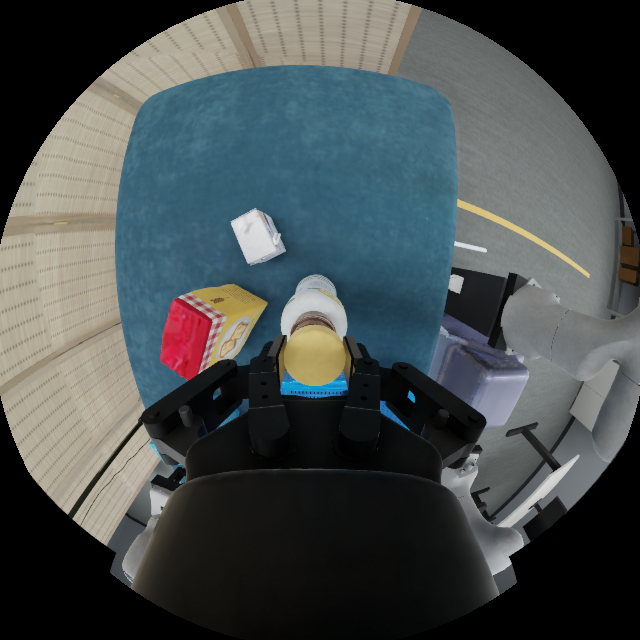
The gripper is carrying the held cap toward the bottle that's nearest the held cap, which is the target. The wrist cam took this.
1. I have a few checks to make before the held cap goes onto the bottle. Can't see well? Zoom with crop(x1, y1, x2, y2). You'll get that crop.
crop(270, 310, 370, 410)
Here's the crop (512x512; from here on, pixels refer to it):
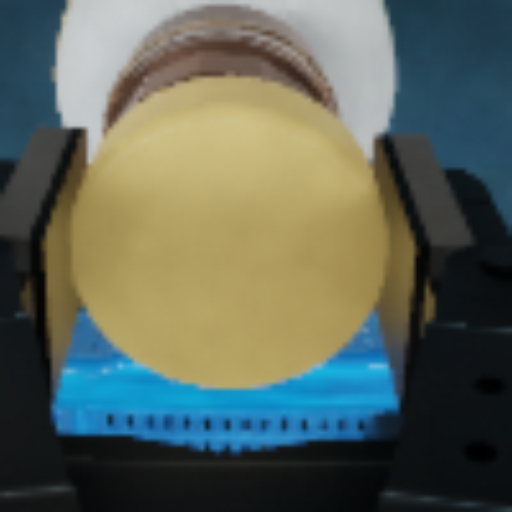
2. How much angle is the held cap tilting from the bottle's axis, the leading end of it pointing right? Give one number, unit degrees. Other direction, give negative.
0
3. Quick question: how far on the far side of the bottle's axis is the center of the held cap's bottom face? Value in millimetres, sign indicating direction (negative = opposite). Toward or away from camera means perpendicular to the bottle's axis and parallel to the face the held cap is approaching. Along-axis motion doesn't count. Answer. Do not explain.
-3.1
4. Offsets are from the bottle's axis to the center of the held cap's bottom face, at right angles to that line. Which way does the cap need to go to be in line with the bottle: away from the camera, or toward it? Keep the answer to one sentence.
It needs to go away from the camera.
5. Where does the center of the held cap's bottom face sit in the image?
[229, 214]
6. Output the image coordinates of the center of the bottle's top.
[219, 179]
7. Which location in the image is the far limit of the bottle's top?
[215, 279]
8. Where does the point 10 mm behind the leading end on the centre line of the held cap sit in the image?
[228, 247]
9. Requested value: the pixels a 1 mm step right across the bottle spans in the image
6.6
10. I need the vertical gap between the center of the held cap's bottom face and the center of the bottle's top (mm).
18.8
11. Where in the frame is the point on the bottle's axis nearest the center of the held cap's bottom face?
[216, 234]
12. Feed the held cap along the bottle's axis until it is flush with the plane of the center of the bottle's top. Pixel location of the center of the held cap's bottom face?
[231, 160]
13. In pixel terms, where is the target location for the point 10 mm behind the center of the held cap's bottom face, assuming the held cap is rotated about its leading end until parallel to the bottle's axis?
[228, 247]
